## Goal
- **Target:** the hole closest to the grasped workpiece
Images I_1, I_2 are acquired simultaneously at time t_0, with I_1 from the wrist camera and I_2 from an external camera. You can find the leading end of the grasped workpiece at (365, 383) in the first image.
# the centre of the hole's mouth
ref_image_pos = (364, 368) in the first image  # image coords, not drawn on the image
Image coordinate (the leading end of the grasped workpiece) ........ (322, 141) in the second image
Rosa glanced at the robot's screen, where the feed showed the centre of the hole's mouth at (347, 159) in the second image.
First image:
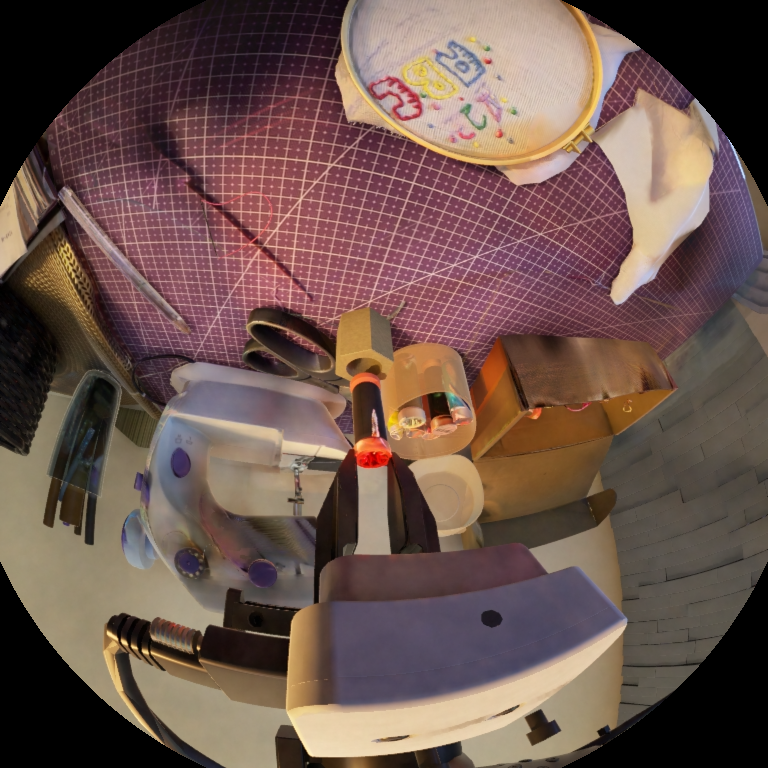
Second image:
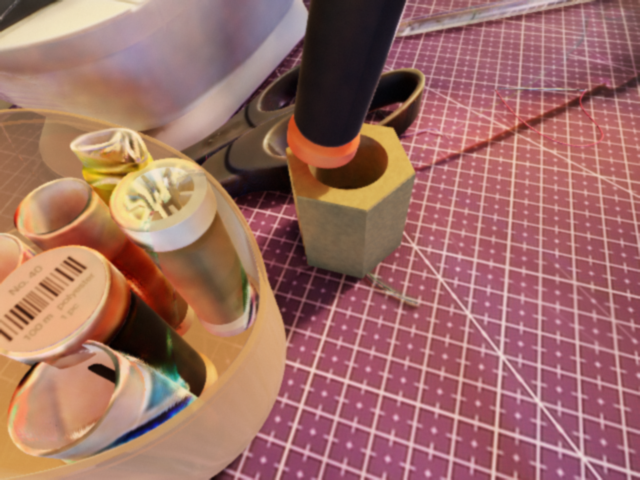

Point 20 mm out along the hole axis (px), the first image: (365, 396)
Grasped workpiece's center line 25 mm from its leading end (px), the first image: (368, 414)
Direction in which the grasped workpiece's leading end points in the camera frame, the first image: [-0.11, -0.69, 0.72]
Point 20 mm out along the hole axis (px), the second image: (347, 96)
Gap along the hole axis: 6.7 mm
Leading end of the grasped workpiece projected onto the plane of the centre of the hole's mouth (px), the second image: (323, 160)
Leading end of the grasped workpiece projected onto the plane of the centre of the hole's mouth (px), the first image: (364, 374)
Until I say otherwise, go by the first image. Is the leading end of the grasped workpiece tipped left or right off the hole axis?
Left
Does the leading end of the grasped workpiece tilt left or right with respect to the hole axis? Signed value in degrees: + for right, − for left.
-2
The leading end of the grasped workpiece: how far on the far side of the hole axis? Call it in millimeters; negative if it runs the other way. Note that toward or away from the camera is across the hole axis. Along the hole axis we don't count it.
6.8
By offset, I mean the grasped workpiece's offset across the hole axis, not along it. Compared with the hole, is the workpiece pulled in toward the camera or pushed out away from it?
Pushed out
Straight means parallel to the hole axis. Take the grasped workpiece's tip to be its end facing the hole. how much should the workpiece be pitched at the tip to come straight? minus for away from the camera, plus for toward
+14°
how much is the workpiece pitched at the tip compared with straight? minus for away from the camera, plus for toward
-14°
